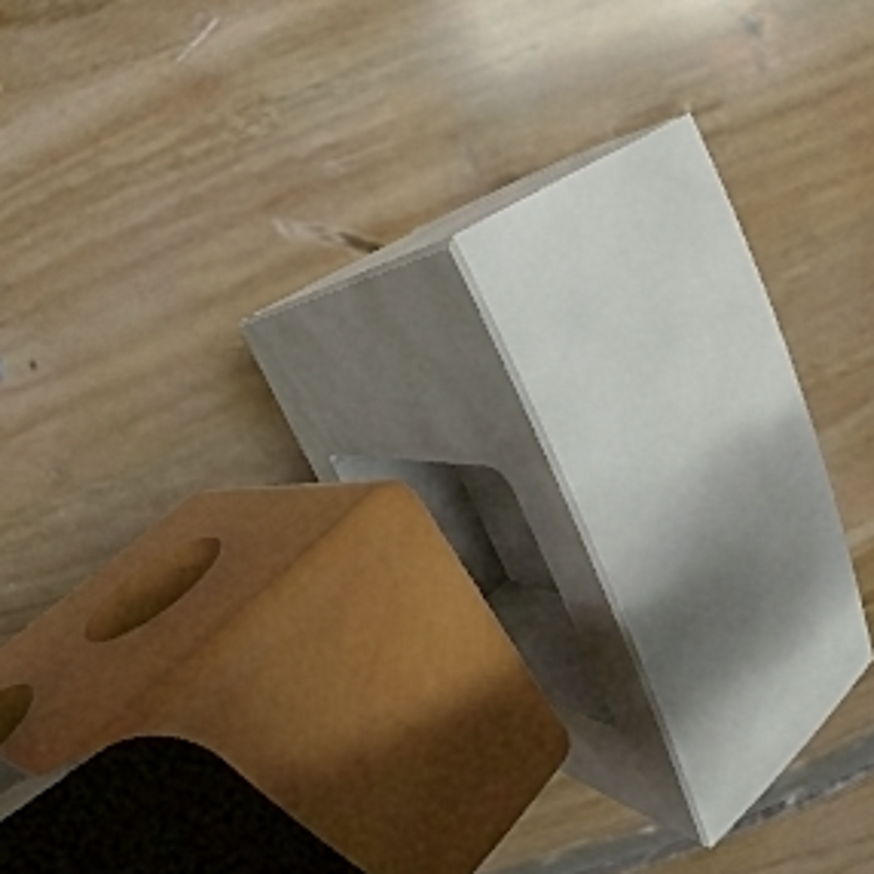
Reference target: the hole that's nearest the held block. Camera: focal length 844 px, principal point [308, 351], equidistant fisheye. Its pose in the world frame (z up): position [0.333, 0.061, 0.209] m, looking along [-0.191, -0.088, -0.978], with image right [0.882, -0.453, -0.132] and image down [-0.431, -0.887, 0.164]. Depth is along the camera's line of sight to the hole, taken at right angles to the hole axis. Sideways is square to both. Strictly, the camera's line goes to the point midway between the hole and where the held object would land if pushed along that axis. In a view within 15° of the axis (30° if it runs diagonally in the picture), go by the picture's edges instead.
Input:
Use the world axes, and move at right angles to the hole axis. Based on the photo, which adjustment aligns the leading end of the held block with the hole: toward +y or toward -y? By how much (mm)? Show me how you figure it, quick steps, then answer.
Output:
Move toward the bottom of the picture ≈ 4.4 mm, along [0.21, -0.92, 0.34]
Move further from the camera ≈ 14.0 mm, along [-0.48, -0.40, -0.78]
y: 4.4 × -0.92 + 14.0 × -0.4 = -9.6 mm
=> -y, 9.6 mm

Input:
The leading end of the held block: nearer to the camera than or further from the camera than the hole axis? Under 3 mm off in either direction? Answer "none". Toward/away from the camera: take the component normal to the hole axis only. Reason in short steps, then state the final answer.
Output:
Leading end at [369, 598], hole at [455, 576]
Gap along the axis ≈ 16.8 mm
Pushed straight in, it lands at [466, 531]
Its miss has a component of 35.4 px nearer to the camera
Scale that way ≈ 2.52 px/mm
Offset = 35.4 / 2.52 = 14.0 mm
=> nearer

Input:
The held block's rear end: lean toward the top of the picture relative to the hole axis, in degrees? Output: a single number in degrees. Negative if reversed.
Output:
-11

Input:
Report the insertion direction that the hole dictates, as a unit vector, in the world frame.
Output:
[0.85, 0.00, -0.52]

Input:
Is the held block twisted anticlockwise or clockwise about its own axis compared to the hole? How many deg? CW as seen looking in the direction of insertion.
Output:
0°

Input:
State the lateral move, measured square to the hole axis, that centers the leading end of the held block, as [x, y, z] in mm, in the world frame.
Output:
[-5.7, -9.7, -9.4]

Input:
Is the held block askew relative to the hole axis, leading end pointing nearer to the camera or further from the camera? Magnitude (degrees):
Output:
further, 7°

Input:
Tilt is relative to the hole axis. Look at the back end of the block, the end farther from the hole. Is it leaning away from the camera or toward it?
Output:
Toward it

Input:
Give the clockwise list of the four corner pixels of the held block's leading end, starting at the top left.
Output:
[206, 484], [414, 469], [580, 734], [342, 673]

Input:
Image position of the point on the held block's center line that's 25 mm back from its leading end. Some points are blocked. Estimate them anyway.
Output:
[234, 729]

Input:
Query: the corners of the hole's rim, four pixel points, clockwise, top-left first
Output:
[326, 452], [502, 467], [619, 730], [425, 642]

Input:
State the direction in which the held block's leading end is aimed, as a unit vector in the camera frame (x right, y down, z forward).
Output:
[0.68, -0.53, 0.50]

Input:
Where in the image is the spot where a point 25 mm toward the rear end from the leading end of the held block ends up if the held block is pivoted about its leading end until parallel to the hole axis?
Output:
[208, 701]
